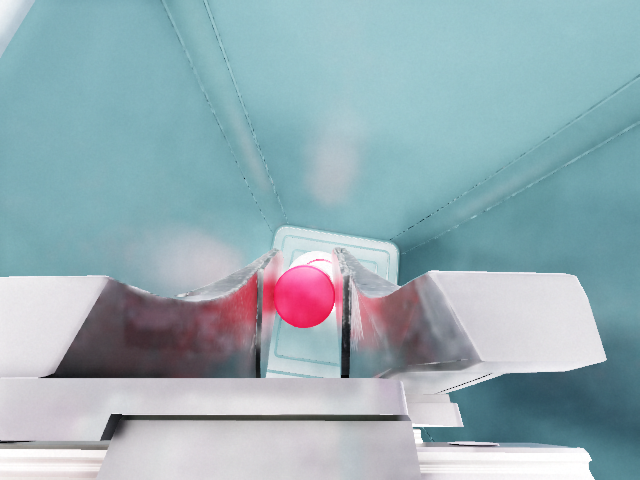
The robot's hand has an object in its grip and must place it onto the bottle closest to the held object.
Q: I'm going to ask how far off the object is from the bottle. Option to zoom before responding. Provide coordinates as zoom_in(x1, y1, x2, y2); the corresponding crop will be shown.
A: zoom_in(260, 230, 370, 340)
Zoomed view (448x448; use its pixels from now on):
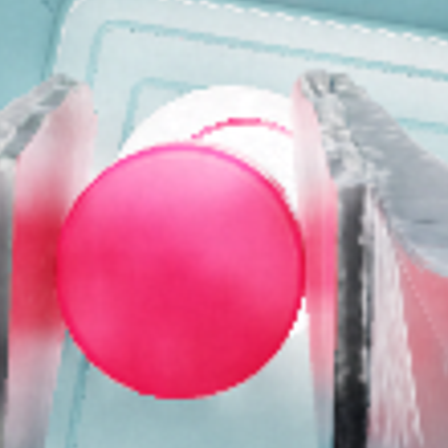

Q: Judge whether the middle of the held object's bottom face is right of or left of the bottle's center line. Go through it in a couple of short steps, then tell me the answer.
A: Lower end at [188, 256], bottle at [249, 197]
Gap along the axis ≈ 34.9 mm
Pushed straight on, it lands at [189, 257]
Its miss has a component of 60.0 px left
Scale that way ≈ 5.88 px/mm
Offset = 60.0 / 5.88 = 10.2 mm
=> left

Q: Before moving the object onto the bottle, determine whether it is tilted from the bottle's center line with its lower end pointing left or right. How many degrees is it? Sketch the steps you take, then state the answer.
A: Lower end at [188, 256]
10 mm back along its center line: [181, 267]
If it were straight, that would be at [188, 256]
The difference has a component of 6.7 px left
At about 8.04 px/mm, that's 6.7 / 8.04 = 0.8 mm
Its tail end leans asin(0.8 / 10) = 5° that way, so its lower end points right
=> right, 5°

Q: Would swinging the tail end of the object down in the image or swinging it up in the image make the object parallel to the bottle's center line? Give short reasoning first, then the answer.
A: Lower end at [188, 256]
10 mm back along its center line: [181, 267]
If it were straight, that would be at [188, 256]
The difference has a component of 11.9 px down in the image
At about 8.23 px/mm, that's 11.9 / 8.23 = 1.4 mm
Its tail end leans asin(1.4 / 10) = 8° that way, so its lower end points up in the image
=> up

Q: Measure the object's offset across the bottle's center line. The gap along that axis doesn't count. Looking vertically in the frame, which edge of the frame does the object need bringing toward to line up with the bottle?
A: The top edge

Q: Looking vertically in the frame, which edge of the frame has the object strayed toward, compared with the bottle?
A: The bottom edge

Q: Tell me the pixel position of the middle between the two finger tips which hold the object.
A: [188, 51]

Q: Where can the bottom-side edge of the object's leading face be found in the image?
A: [188, 376]

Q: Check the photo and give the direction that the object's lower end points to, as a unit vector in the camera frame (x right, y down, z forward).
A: [0.03, 0.07, 1.00]

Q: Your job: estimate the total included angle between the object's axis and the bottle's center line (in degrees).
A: 10°
